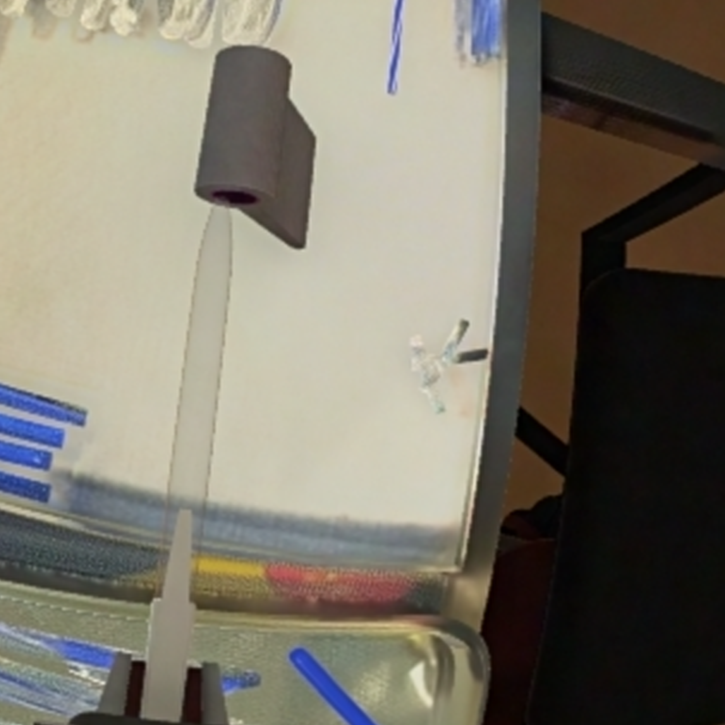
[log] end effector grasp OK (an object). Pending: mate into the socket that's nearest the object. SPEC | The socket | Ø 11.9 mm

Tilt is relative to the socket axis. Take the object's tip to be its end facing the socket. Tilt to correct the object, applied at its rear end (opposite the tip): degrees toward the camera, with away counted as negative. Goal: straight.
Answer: -10.6°
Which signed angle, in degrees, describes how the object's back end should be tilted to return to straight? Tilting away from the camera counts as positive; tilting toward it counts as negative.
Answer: +10.6°
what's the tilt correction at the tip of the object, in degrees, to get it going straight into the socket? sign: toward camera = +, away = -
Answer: +10.6°
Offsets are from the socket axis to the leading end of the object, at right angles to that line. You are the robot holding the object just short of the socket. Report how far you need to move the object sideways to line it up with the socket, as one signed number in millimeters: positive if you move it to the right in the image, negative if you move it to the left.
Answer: +3 mm
